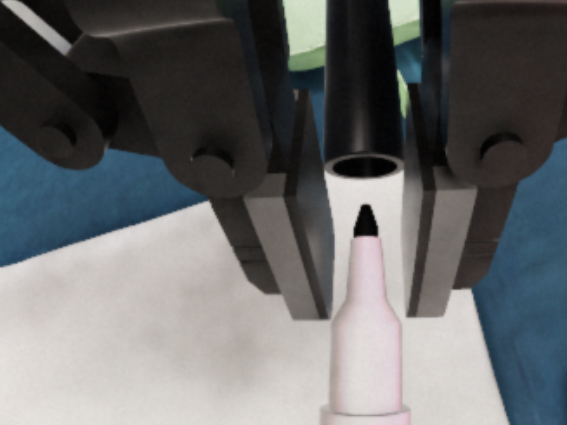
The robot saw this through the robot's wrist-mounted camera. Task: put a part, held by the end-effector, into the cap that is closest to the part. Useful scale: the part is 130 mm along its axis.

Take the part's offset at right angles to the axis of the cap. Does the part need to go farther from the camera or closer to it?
Farther from the camera, by 6 mm.
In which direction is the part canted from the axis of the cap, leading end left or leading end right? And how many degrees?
Right, 1 degree
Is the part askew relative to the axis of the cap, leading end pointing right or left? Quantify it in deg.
Right, 1 degree
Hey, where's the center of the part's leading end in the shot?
(365, 204)
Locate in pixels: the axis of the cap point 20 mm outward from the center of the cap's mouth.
(367, 274)
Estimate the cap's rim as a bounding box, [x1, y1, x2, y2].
[332, 156, 397, 177]
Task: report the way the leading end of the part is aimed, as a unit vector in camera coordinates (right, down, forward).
[0.02, -0.96, 0.28]
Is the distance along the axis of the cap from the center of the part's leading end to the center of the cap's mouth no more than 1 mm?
No
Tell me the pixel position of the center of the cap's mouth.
(364, 168)
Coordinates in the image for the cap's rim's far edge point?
(364, 177)
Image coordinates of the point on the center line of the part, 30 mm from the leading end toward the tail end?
(365, 383)
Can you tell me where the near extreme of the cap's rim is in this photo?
(364, 156)
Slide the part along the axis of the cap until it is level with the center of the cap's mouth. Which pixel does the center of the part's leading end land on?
(364, 156)
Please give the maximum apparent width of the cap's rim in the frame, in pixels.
65 px
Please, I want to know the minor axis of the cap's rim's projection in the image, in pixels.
21 px
